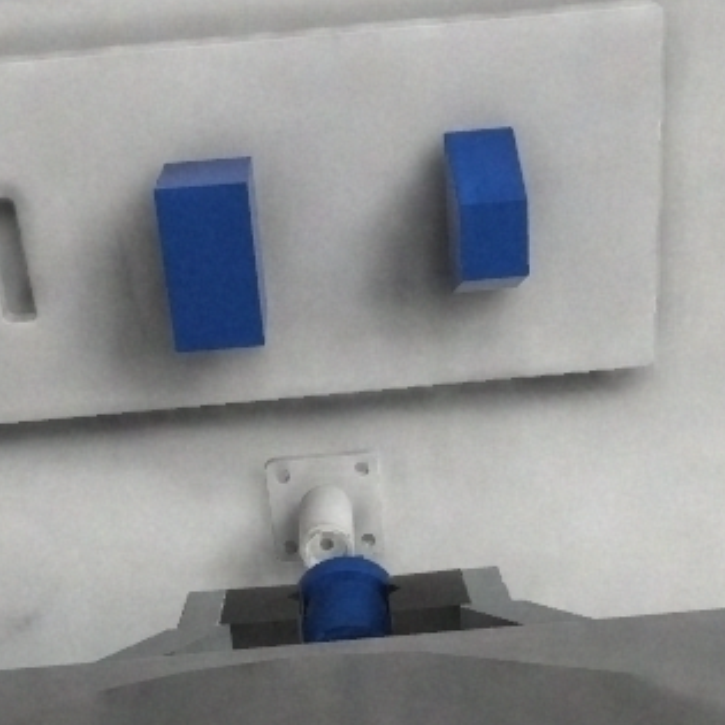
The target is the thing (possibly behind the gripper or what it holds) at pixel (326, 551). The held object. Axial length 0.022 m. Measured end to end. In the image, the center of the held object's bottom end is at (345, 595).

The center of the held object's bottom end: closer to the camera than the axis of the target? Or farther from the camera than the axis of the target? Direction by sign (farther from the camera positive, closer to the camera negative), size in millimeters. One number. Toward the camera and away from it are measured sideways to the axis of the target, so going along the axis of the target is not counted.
-4.2

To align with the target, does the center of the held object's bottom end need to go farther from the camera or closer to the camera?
Farther

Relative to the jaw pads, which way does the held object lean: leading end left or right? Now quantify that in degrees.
0 degrees

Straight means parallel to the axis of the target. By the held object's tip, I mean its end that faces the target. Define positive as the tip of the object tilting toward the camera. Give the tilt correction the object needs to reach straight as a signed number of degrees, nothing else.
-9

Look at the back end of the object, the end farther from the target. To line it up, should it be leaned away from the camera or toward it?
Toward it

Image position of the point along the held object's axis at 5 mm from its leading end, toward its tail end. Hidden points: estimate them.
(347, 618)

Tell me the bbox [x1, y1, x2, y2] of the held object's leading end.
[294, 553, 396, 634]

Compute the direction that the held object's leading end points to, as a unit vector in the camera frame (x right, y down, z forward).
[-0.05, -0.63, 0.78]

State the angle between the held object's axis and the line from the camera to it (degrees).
38 degrees

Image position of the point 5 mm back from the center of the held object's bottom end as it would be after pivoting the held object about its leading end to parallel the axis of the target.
(346, 613)
